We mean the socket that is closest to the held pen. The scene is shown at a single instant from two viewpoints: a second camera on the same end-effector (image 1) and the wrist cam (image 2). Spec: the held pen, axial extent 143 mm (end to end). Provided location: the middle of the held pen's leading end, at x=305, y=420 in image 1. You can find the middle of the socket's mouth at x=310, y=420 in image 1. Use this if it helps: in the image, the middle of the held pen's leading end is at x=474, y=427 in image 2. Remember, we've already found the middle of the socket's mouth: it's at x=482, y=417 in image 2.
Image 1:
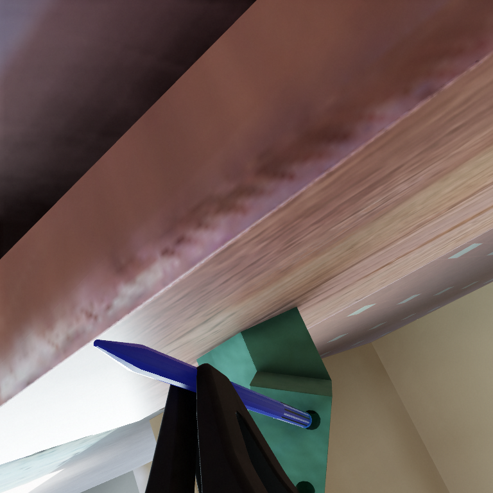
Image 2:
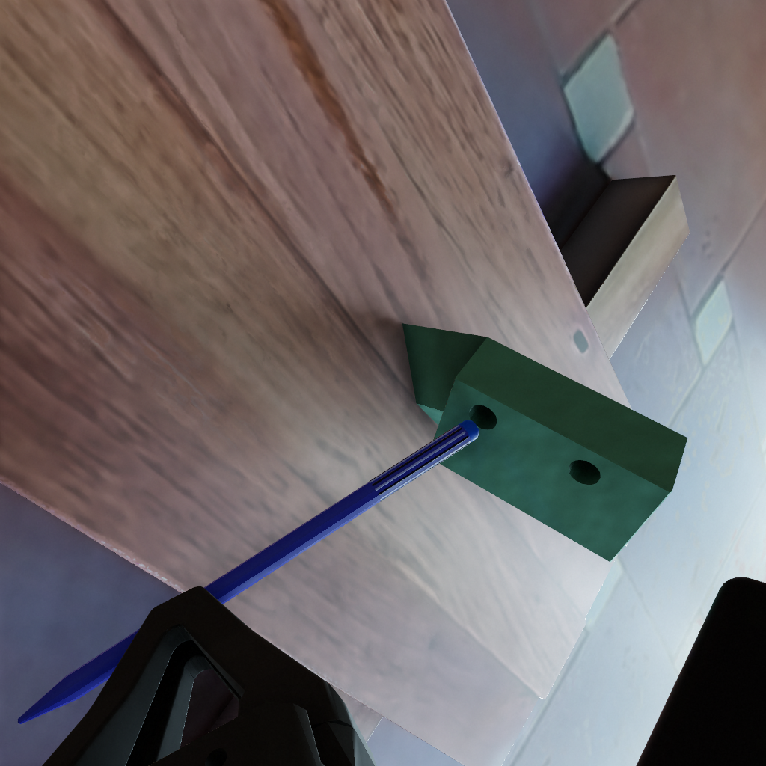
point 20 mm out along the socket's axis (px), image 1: x=309, y=437
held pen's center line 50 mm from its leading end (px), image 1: x=264, y=405
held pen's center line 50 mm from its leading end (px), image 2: x=336, y=516
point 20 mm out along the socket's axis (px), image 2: x=454, y=457
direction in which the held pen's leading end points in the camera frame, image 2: [0.83, -0.49, 0.26]
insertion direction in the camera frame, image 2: [0.51, -0.54, 0.67]
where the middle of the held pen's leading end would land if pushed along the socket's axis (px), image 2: x=478, y=420
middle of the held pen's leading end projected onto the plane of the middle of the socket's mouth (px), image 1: x=306, y=417

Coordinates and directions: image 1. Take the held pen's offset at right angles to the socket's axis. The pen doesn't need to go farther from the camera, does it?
Yes, it does.

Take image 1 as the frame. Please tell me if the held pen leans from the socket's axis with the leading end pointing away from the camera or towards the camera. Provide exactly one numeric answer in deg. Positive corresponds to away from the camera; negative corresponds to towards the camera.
25

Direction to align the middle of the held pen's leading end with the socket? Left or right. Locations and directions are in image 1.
right

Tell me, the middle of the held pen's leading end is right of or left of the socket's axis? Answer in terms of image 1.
left

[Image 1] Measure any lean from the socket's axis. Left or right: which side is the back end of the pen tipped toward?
Left

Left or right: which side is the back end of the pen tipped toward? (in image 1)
Left
